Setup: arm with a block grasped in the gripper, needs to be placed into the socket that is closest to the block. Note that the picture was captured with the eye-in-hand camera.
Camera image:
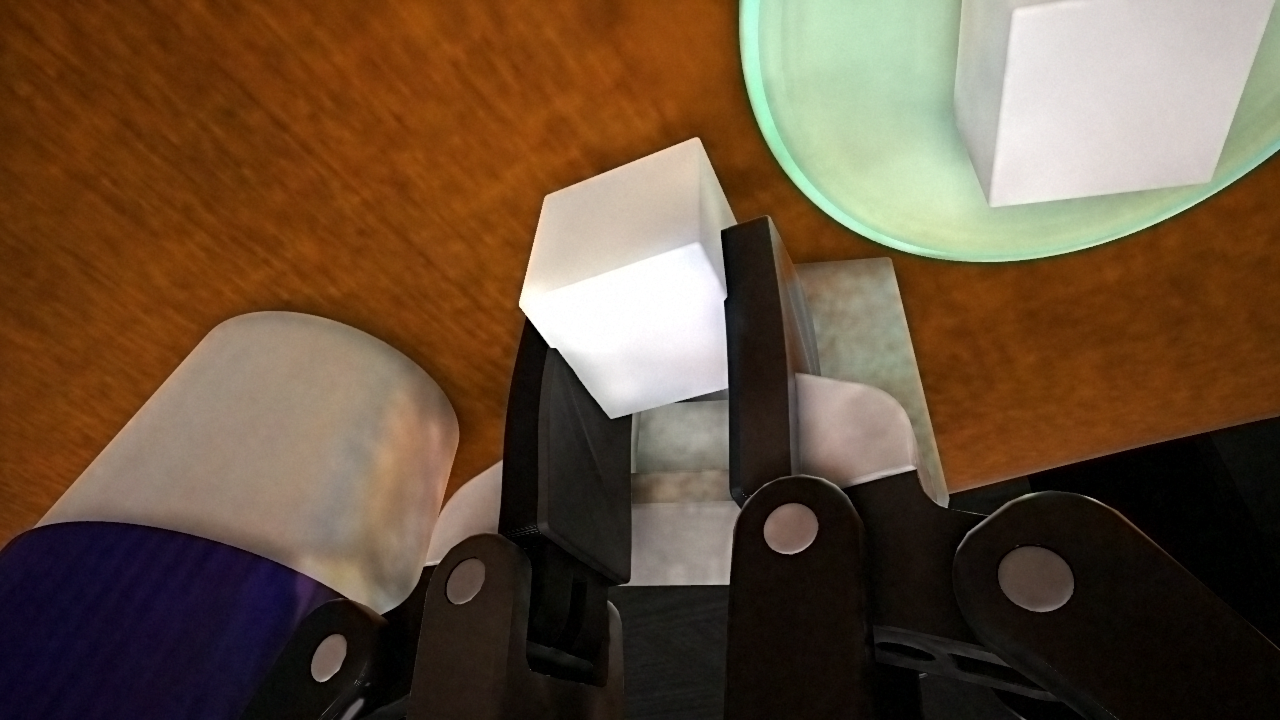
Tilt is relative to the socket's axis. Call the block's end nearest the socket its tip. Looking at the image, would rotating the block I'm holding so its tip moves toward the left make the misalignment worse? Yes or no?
No

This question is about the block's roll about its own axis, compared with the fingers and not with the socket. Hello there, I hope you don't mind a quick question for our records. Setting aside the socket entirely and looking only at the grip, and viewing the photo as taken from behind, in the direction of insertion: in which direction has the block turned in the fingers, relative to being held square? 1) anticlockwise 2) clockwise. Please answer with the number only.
1

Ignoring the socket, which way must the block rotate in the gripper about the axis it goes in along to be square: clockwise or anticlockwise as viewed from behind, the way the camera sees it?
clockwise

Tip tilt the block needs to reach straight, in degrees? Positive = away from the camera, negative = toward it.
+3°

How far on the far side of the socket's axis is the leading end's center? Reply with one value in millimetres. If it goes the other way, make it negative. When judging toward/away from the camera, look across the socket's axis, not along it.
-0.2

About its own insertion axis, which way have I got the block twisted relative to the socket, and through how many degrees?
Counterclockwise, through 2 degrees.

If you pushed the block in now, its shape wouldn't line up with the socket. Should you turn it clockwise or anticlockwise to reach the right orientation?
Turn it clockwise.

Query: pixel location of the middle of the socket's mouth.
(697, 406)

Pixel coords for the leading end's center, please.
(683, 340)

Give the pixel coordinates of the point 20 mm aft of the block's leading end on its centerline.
(626, 240)

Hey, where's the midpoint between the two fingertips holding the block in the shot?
(672, 301)

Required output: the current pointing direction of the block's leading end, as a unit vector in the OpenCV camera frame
[0.42, 0.65, 0.64]

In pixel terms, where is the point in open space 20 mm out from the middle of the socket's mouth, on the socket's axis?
(681, 319)

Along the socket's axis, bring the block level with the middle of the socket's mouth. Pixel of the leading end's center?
(696, 408)
